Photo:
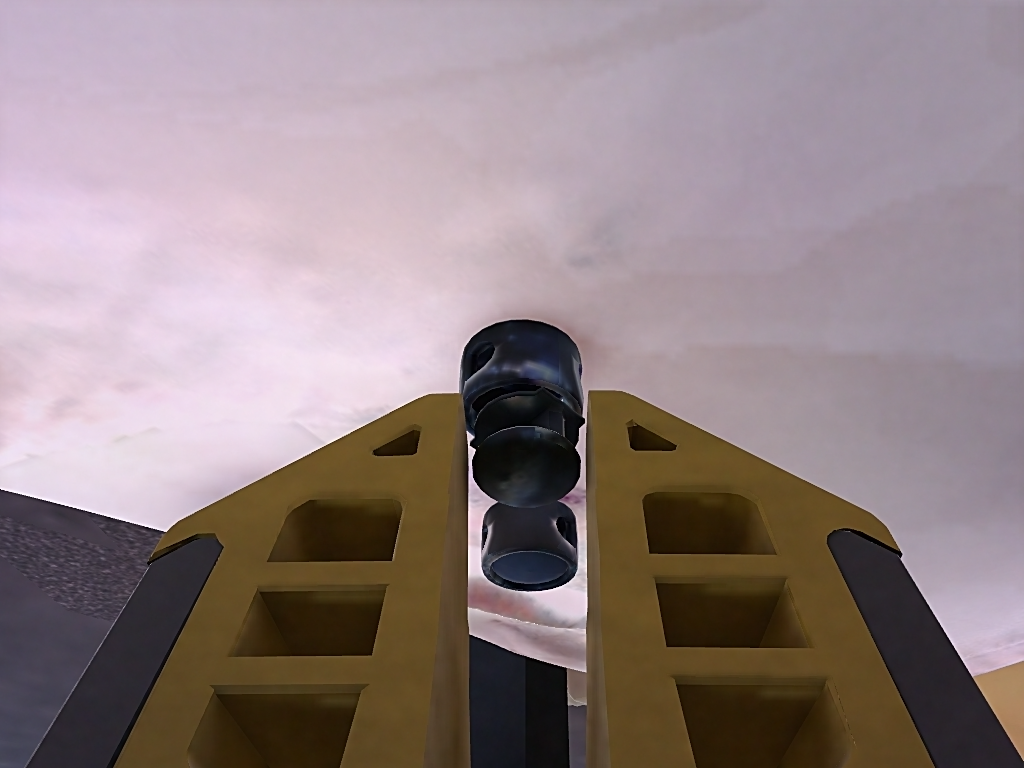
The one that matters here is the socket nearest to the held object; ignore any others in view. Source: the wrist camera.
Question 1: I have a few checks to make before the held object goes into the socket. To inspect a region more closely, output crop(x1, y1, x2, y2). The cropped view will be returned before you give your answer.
crop(430, 310, 660, 540)
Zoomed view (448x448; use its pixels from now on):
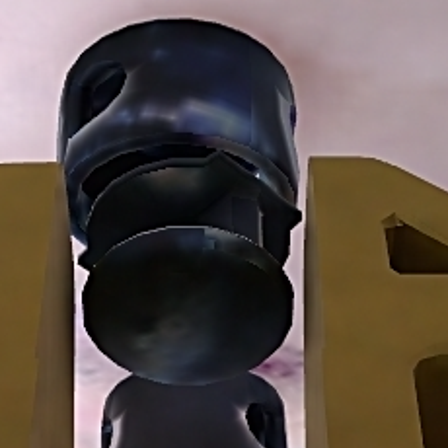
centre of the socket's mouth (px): [177, 208]
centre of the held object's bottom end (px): [188, 231]
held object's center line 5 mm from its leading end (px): [187, 287]
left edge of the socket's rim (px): [76, 208]
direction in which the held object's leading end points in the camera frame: [0.02, -0.66, 0.75]
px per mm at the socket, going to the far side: 9.0
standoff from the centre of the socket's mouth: 3.5 mm
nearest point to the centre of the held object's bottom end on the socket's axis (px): [176, 251]
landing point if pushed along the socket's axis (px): [188, 188]
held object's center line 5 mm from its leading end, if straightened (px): [188, 296]

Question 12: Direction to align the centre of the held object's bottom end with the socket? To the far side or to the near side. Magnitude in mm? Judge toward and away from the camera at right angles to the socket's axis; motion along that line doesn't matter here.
far side, 2.3 mm

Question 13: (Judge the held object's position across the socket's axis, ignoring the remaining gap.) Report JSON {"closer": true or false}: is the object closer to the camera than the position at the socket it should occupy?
{"closer": true}

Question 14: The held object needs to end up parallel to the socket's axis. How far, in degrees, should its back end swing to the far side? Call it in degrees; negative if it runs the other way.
+10

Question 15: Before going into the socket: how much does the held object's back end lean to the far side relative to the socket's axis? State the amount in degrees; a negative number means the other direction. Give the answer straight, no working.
-10
